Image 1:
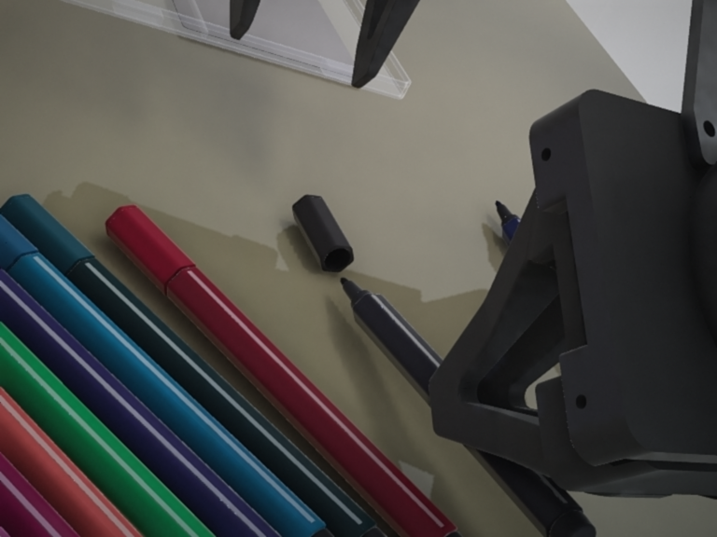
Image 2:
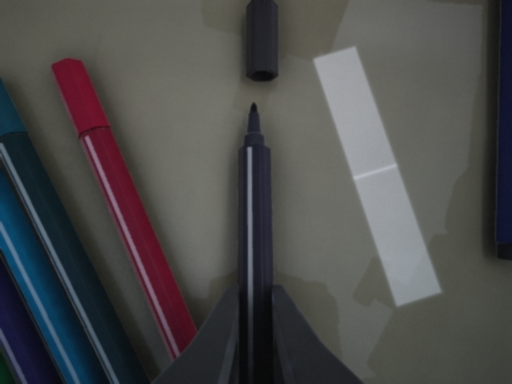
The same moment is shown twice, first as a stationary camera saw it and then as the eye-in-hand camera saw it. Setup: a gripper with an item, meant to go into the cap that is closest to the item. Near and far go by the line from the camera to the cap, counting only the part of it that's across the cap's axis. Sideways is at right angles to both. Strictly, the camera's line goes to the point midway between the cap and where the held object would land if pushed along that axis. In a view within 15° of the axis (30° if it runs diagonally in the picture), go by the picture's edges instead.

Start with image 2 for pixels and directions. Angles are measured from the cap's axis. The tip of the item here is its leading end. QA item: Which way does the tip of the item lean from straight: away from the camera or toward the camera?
The tip leans 10° away from the camera.
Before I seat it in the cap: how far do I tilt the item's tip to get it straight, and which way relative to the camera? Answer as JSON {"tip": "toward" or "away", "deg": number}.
{"tip": "toward", "deg": 10}
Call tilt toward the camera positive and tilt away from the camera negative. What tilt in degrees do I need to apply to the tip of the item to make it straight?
+10°
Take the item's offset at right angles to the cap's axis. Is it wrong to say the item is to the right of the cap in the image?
Yes
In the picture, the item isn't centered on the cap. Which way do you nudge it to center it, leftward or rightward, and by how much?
Rightward, 2.9 mm
